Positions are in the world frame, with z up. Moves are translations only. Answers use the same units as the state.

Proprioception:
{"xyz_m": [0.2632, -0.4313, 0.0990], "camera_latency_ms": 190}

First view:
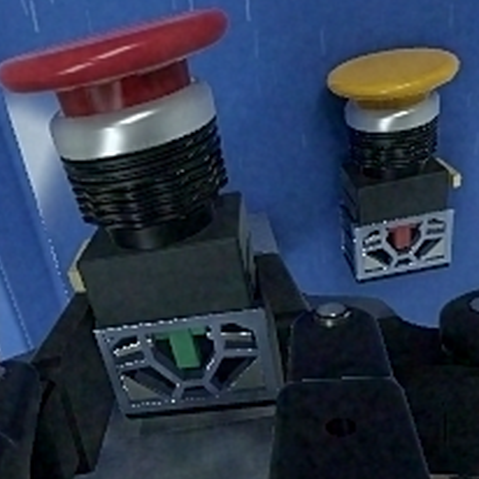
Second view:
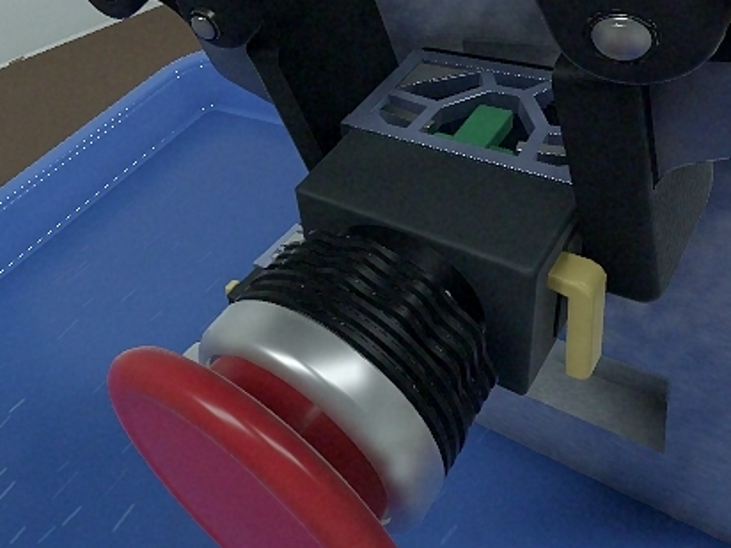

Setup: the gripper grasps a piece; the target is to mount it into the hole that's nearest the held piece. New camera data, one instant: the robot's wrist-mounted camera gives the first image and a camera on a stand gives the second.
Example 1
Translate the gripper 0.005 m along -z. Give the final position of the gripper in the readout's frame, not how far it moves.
[0.2632, -0.4313, 0.0940]
